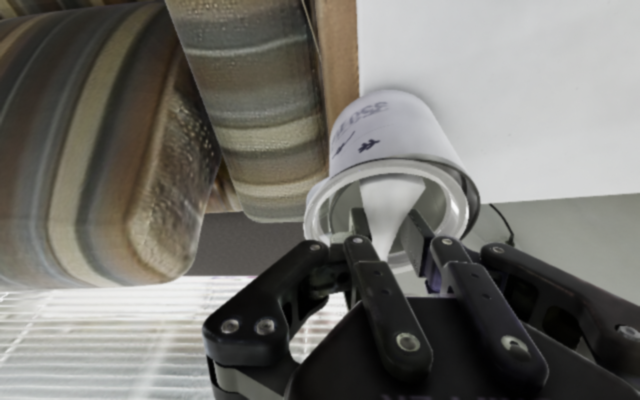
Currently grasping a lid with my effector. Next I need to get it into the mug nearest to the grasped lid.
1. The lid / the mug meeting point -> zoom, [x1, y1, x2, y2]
[210, 10, 580, 380]
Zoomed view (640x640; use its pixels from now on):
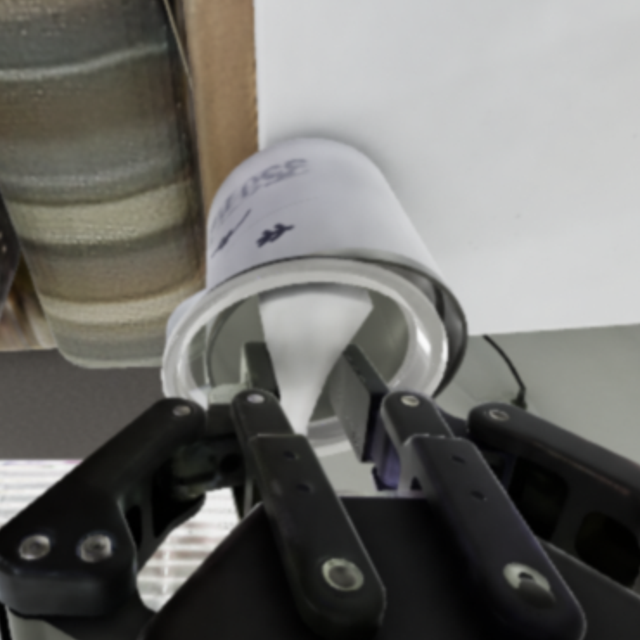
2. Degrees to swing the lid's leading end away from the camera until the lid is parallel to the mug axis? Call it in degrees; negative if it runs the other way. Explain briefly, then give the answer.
If it were straight, the lid would be seen about 45° from end-on
It's seen about 47° from end-on
Its tail end leans 47 - 45 = 2° further from the camera, so its leading end points nearer to the camera
=> 2
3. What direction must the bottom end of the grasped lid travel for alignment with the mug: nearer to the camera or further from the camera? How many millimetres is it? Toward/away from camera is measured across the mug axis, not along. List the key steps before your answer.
Leading end at (295, 357), mug at (332, 364)
Gap along the axis ≈ 2.0 mm
Pushed straight in, it lands at (295, 353)
Its miss has a component of 18.3 px nearer to the camera
Scale that way ≈ 2.02 px/mm
Offset = 18.3 / 2.02 = 9.1 mm
=> 9.1 mm further
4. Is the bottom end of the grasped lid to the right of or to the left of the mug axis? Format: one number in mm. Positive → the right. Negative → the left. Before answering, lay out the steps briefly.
Leading end at (295, 357), mug at (332, 364)
Gap along the axis ≈ 2.0 mm
Pushed straight in, it lands at (295, 353)
Its miss has a component of 34.2 px to the left
Scale that way ≈ 2.96 px/mm
Offset = 34.2 / 2.96 = 11.6 mm
=> -11.6
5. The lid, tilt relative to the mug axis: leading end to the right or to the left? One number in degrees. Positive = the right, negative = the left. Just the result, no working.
-1
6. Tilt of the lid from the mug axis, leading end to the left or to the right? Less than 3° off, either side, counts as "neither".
neither
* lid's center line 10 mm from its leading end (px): (300, 379)
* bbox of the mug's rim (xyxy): [210, 262, 462, 438]
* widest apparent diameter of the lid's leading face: 254 px
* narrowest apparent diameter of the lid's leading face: 173 px
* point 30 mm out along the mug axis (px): (350, 435)
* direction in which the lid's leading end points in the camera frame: [0.02, -0.68, 0.73]
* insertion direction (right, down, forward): [0.03, -0.66, 0.75]
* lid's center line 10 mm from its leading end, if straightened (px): (299, 379)
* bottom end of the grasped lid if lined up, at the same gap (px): (333, 369)
